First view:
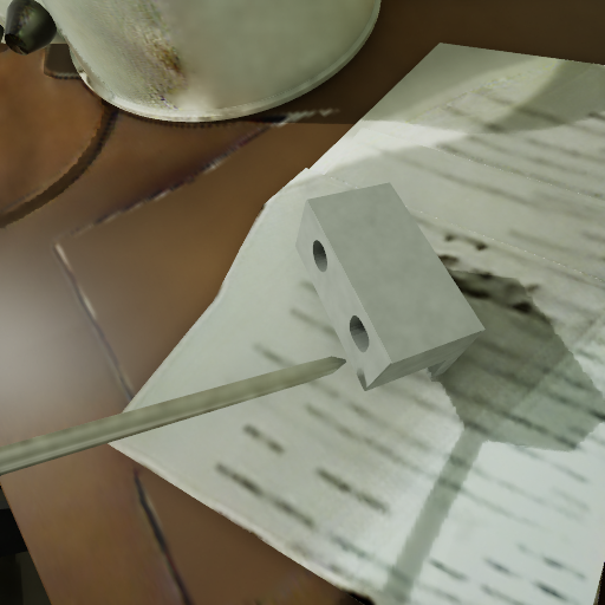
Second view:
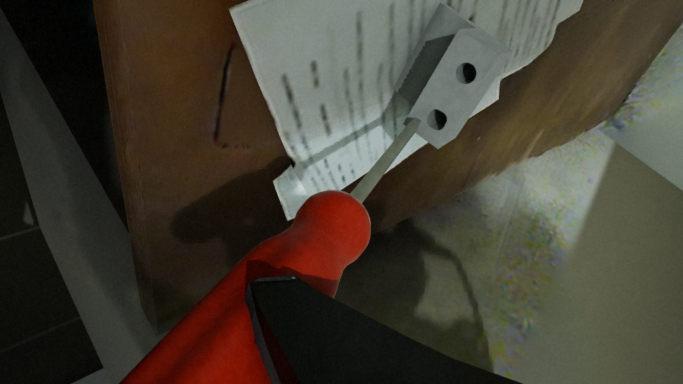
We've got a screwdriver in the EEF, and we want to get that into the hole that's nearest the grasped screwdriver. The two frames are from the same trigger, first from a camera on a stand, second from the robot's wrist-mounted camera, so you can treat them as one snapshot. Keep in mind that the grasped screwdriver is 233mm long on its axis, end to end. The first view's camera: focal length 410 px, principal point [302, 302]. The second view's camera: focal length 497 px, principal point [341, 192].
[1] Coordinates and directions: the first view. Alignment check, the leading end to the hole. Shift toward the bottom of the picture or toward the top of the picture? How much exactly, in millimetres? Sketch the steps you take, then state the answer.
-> Leading end at [345, 361], hole at [358, 334]
Gap along the axis ≈ 4.4 mm
Pushed straight in, it lands at [358, 356]
Its miss has a component of 21.1 px toward the bottom of the picture
Scale that way ≈ 3.32 px/mm
Offset = 21.1 / 3.32 = 6.4 mm
Answer: 6.4 mm up
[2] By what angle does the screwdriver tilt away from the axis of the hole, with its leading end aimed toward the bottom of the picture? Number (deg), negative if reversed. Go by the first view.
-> 3
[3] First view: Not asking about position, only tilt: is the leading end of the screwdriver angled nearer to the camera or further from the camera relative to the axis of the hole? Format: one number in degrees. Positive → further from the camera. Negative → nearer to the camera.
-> 11
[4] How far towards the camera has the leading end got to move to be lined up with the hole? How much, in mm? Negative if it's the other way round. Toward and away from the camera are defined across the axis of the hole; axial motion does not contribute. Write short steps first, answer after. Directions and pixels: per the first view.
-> The first view: leading end at [345, 361], hole at [358, 334]
The second view: leading end at [418, 119], hole at [436, 119]
Let g be the gap along the axis, d the offset away from the first view's camera, and s the offset downward in the first view
s ≈ 6.4 mm
In the first view it looks 6.6 mm out along the axis: 0.91 g + 0.41 d - 0.01 s = 6.6
In the second view it looks -4.6 mm across the axis (down is positive): -0.97 d + 0.25 s = -4.6
Solving: g = 4.4 mm, d = 6.4 mm
Answer: 6.4
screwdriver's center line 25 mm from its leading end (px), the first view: [272, 382]
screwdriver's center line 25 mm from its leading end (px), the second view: [407, 133]
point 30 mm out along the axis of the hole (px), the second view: [415, 130]
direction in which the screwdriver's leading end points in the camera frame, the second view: [0.35, -0.40, 0.85]
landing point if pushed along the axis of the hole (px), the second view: [421, 118]
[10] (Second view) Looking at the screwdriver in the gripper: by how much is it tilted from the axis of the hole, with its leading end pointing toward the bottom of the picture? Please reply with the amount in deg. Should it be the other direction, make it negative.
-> -9
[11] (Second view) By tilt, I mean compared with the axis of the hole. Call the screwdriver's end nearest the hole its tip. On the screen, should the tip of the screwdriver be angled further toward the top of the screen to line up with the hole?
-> No
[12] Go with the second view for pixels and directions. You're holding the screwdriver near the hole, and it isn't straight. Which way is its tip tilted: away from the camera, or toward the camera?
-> away
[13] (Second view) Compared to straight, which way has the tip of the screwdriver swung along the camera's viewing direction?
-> Away from the camera
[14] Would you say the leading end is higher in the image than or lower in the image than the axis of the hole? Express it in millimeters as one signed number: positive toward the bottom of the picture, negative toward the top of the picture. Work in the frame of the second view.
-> -4.4
